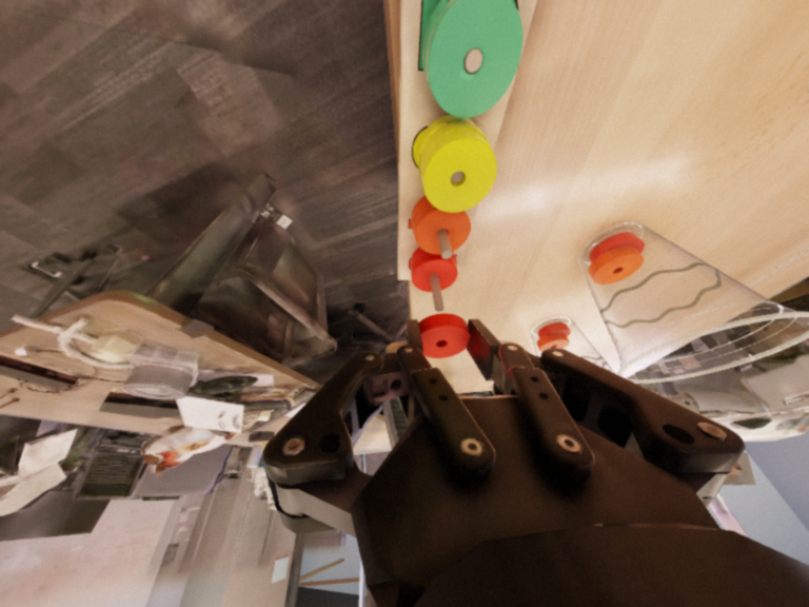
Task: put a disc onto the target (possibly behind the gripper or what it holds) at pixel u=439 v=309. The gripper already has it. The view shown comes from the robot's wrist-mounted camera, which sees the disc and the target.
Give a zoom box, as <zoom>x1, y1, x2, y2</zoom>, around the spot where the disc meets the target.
<zoom>380, 280, 490, 390</zoom>
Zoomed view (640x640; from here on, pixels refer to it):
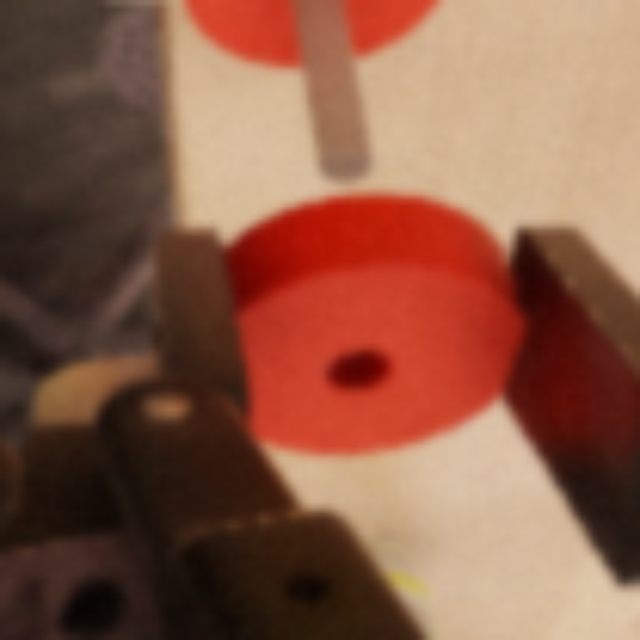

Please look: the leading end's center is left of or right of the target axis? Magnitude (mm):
left, 2 mm

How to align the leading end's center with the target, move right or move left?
right

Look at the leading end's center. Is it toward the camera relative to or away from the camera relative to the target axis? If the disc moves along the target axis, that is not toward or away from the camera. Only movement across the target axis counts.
away

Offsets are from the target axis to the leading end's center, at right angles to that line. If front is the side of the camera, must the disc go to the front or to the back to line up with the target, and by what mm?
To the front, 2 mm.

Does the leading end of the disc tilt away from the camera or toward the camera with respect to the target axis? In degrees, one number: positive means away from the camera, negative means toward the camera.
7

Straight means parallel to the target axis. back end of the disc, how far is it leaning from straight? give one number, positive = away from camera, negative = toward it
-7°

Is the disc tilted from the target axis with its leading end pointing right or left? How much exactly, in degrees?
left, 1°
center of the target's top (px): [347, 168]
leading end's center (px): [350, 296]
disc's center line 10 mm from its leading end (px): [364, 367]
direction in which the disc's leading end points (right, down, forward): [-0.05, -0.72, 0.70]
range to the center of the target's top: 17.7 cm

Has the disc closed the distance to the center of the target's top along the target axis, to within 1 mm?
no
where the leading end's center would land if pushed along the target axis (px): [330, 182]
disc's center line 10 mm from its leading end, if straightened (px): [363, 372]
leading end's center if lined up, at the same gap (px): [368, 283]
